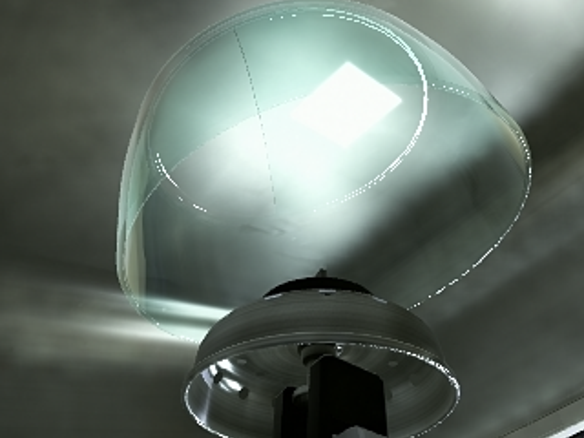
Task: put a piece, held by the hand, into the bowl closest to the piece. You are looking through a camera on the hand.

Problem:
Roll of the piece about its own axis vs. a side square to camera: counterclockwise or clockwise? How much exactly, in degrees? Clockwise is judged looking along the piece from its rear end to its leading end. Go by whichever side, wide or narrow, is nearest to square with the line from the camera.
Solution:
Hard to tell from this view: somewhere between 31 deg clockwise and 5 deg counterclockwise. I'd look again from closer, or from another side.
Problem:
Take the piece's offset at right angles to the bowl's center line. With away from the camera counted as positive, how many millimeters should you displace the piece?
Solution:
2.6 mm
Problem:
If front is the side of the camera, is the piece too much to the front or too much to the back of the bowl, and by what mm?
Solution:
Too much to the front, 2.6 mm.
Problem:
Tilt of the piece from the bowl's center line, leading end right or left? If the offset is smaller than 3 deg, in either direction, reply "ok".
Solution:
Right
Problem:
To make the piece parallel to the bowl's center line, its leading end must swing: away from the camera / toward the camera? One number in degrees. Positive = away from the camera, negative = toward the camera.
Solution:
-10
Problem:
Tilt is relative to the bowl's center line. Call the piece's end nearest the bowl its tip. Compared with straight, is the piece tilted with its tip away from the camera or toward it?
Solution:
It's tilted with its tip away from the camera.
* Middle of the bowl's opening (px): [337, 252]
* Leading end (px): [318, 275]
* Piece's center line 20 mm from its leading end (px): [319, 325]
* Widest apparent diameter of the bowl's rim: 417 px
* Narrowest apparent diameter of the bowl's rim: 234 px
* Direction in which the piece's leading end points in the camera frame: [-0.04, -0.82, 0.57]
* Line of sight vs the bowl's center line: 59 deg
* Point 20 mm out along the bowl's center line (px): [354, 300]
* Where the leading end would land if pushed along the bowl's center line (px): [312, 256]
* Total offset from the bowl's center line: 9.1 mm
